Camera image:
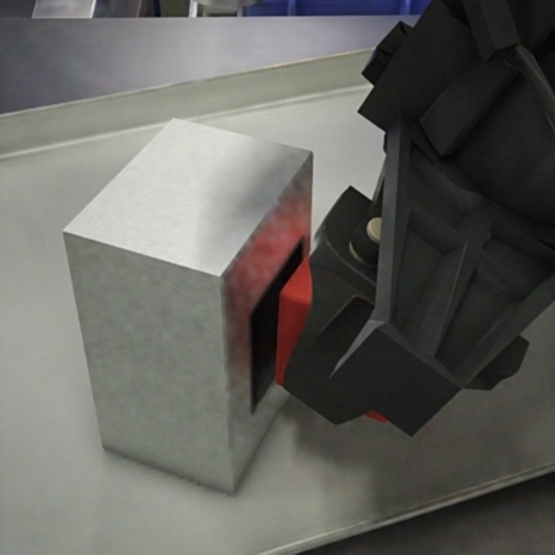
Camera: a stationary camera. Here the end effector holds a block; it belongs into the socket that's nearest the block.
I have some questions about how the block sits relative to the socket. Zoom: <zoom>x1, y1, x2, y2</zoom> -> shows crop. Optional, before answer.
<zoom>100, 180, 420, 500</zoom>
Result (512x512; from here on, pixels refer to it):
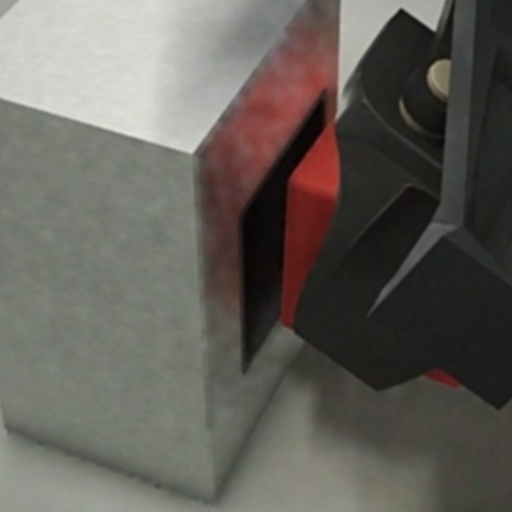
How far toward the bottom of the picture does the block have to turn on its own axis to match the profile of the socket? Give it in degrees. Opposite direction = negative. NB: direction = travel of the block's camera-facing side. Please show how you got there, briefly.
Across its leading end, its midline runs from (315, 270) to (325, 123)
Matched to the socket, that would run from (316, 268) to (323, 125)
So it's rolled about 2° toward the top of the picture
Answer: 2
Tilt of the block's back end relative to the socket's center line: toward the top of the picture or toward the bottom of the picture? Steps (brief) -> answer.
Leading end at (320, 200)
10 mm back along its center line: (368, 215)
If it were straight, that would be at (368, 214)
The difference has a component of 1.6 px toward the bottom of the picture
At about 5.24 px/mm, that's 1.6 / 5.24 = 0.3 mm
Its back end leans asin(0.3 / 10) = 2° that way, so its leading end points toward the top of the picture
Answer: Down
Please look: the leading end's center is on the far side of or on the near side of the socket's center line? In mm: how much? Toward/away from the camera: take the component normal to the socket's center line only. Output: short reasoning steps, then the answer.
Leading end at (320, 200), socket at (284, 231)
Gap along the axis ≈ 2.8 mm
Pushed straight in, it lands at (306, 196)
Its miss has a component of 11.3 px to the far side
Scale that way ≈ 1.49 px/mm
Offset = 11.3 / 1.49 = 7.6 mm
Answer: Far side, 7.6 mm
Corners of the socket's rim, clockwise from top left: (323, 95), (320, 242), (245, 366), (242, 217)
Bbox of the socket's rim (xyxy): [242, 95, 323, 366]
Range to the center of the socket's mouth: 28.8 cm
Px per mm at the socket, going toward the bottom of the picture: 5.3
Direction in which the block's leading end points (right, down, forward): [-0.91, -0.29, 0.30]
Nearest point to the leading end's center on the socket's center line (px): (298, 235)
